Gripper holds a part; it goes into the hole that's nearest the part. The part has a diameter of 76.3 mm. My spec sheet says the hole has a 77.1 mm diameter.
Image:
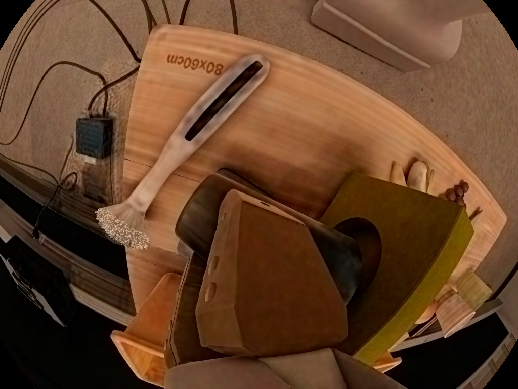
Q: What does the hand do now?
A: Tilt the part's tail end 3° toward the bottom of the picture and 7° to the near side, pivoting on its leading end. Shift the part 19.8 mm toward the top of the picture and 4.9 mm to the far side. Then guide it straight in.
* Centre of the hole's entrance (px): [341, 260]
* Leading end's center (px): [323, 280]
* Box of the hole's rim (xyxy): [309, 217, 381, 307]
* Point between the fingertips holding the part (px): [224, 225]
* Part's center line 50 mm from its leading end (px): [267, 249]
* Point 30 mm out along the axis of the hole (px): [314, 246]
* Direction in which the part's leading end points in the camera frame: [0.84, 0.53, 0.10]
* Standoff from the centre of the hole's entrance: 11.7 mm
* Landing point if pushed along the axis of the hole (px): [333, 284]
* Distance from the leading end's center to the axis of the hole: 20.3 mm
